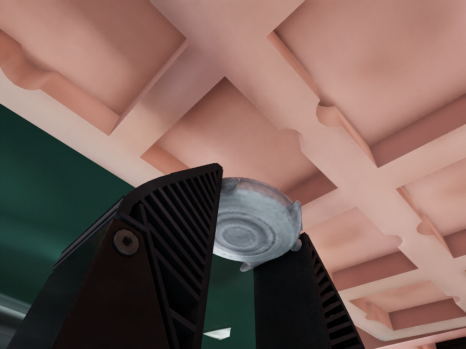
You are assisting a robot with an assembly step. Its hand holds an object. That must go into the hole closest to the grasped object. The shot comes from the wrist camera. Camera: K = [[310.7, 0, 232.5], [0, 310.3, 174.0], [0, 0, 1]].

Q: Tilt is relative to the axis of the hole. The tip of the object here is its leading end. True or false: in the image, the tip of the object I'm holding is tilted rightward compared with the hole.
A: True

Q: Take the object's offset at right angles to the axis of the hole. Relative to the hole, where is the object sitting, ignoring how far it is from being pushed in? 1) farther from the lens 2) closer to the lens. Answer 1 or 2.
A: 2

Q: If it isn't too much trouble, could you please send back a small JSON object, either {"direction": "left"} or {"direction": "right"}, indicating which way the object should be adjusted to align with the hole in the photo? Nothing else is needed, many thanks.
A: {"direction": "left"}
